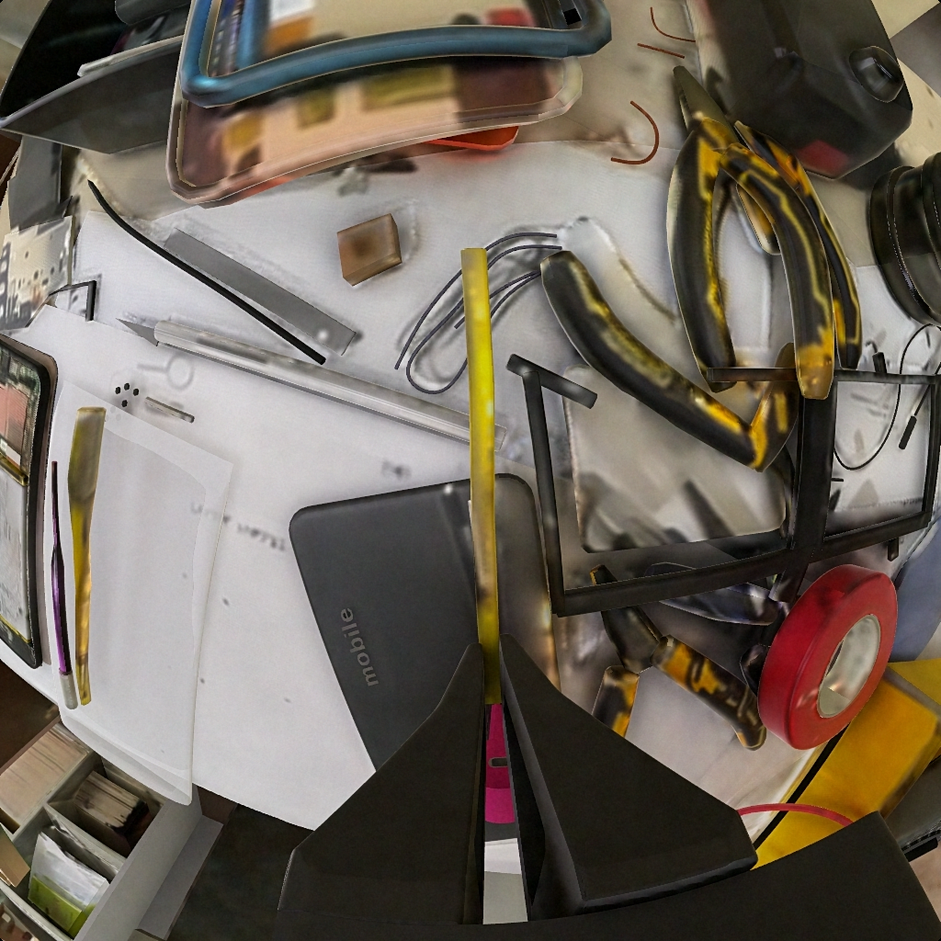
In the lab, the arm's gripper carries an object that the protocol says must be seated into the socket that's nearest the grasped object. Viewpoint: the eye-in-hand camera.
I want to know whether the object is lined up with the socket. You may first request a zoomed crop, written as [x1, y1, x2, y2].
[430, 590, 630, 790]
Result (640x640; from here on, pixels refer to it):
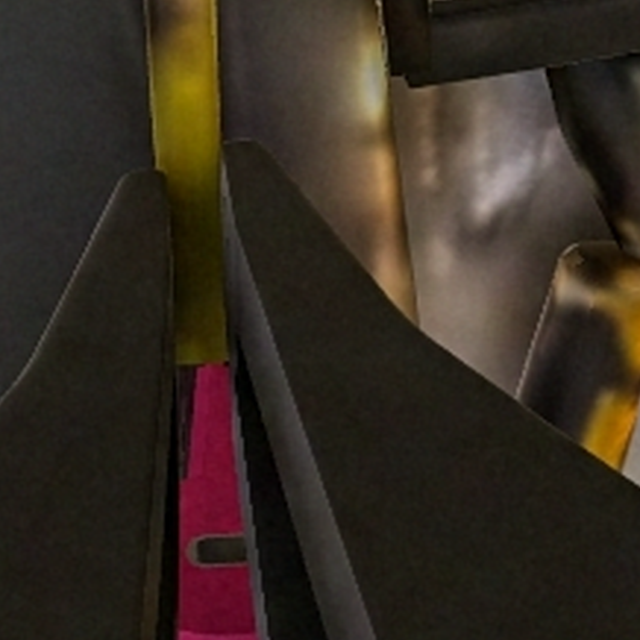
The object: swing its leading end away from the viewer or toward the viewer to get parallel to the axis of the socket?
Toward
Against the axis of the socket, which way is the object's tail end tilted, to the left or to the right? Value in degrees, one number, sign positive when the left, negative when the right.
-1
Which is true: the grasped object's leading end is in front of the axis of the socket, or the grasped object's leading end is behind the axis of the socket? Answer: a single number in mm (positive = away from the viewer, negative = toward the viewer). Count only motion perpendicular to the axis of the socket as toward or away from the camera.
0.5
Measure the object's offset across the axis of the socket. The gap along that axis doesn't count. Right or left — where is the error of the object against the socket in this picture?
Left
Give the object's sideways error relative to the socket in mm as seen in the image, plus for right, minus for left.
-1.6 mm
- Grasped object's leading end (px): (200, 357)
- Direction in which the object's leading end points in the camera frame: [0.05, 0.96, 0.27]
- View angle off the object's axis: 45 deg
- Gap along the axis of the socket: 23.8 mm
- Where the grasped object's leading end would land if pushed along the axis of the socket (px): (211, 547)
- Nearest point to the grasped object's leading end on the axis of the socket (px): (219, 359)
